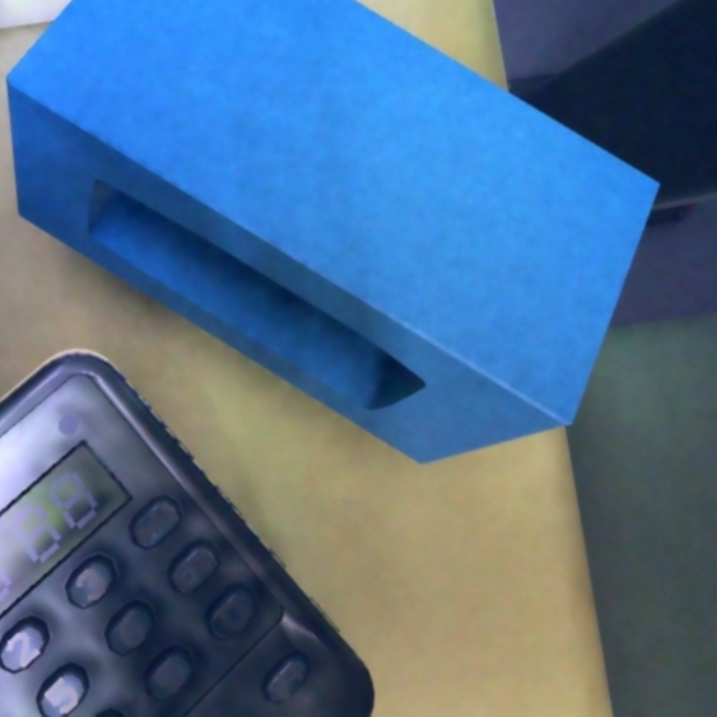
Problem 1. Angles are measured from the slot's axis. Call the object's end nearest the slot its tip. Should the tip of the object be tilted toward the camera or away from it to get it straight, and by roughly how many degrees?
Away from the camera, 9°
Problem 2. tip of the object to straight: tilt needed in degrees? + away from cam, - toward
+9°
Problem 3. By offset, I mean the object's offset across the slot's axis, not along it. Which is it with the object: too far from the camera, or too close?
Too close to the camera, 18 mm.
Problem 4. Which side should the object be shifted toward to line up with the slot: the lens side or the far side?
the far side
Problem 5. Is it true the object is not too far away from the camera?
Yes
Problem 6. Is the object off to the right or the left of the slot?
It's off to the right.
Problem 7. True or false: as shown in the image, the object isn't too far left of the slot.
True
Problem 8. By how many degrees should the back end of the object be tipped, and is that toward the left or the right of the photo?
18°, toward the right.
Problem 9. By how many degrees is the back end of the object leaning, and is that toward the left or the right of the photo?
18°, toward the left.
